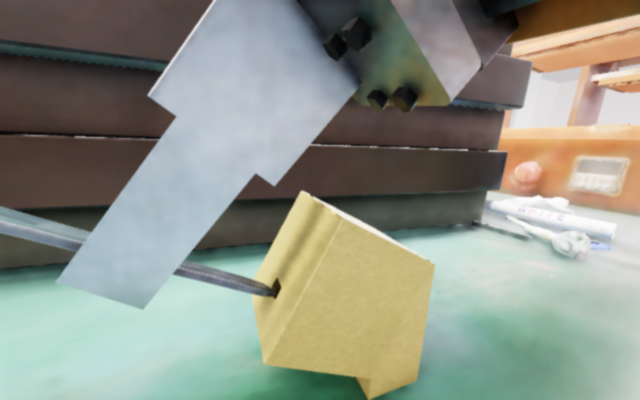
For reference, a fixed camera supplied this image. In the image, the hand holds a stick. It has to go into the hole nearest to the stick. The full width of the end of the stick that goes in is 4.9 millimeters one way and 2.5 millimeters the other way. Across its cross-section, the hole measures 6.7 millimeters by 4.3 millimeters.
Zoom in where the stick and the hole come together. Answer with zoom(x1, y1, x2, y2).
zoom(160, 210, 290, 340)
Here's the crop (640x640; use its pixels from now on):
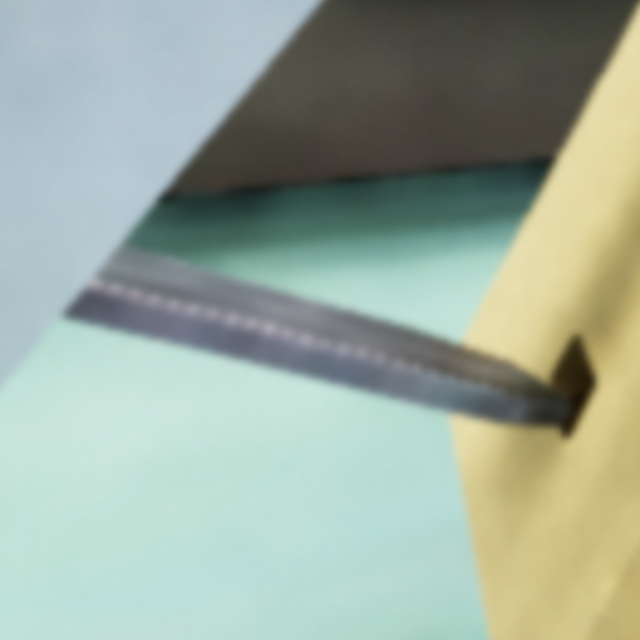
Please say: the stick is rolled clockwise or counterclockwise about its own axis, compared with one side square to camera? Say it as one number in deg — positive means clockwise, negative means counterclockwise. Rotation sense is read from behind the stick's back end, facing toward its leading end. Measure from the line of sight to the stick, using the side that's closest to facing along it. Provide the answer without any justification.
29
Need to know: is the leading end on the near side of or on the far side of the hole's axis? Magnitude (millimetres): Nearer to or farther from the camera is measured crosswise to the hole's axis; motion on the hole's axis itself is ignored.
Near side, 0.3 mm
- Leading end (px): (564, 410)
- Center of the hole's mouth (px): (571, 384)
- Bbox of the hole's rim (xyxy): [545, 327, 599, 446]
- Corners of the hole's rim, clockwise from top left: (576, 327), (599, 385), (565, 446), (545, 384)
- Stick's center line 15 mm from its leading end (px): (331, 347)
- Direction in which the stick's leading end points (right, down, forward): [0.80, 0.41, 0.43]
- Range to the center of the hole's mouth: 8.1 cm
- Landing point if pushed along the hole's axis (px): (565, 410)
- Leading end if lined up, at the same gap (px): (570, 384)
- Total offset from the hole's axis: 1.6 mm
